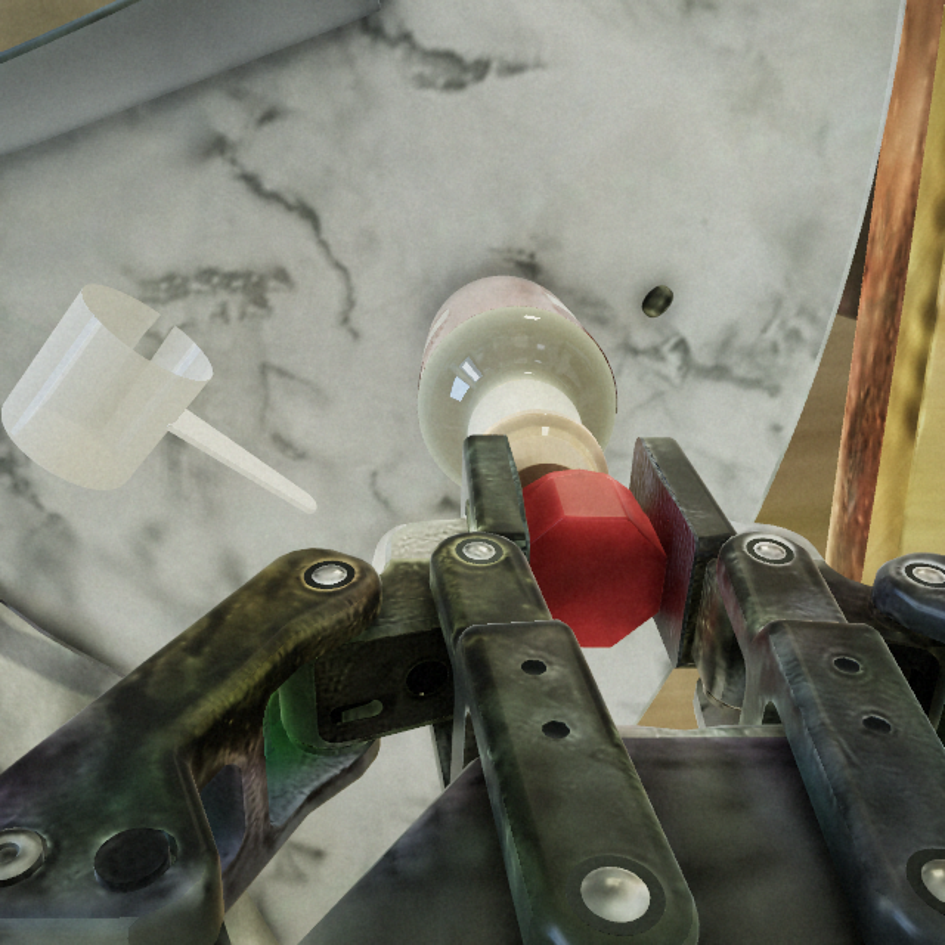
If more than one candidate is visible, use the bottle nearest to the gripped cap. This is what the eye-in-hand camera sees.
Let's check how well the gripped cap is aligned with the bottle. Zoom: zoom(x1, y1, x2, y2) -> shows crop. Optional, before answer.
zoom(460, 440, 700, 680)
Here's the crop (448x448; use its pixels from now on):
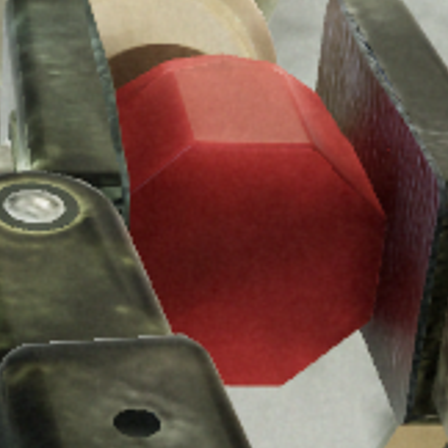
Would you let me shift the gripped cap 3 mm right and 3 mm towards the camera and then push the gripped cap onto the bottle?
Not yet. That move goes the wrong way. Swing the gripped cap's tail end 12° towards the camera, pivoting on its leading end. Shift the gripped cap 3 mm left and 3 mm towards the camera. Then slide it straight on.
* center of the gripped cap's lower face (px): (208, 176)
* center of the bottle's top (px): (160, 138)
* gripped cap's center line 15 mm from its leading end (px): (239, 272)
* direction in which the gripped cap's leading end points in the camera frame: [-0.07, -0.45, 0.89]
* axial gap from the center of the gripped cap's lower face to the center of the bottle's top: 6 mm
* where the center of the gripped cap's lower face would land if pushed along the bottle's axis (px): (201, 155)
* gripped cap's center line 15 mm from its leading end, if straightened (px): (229, 239)
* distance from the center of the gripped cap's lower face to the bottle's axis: 4 mm
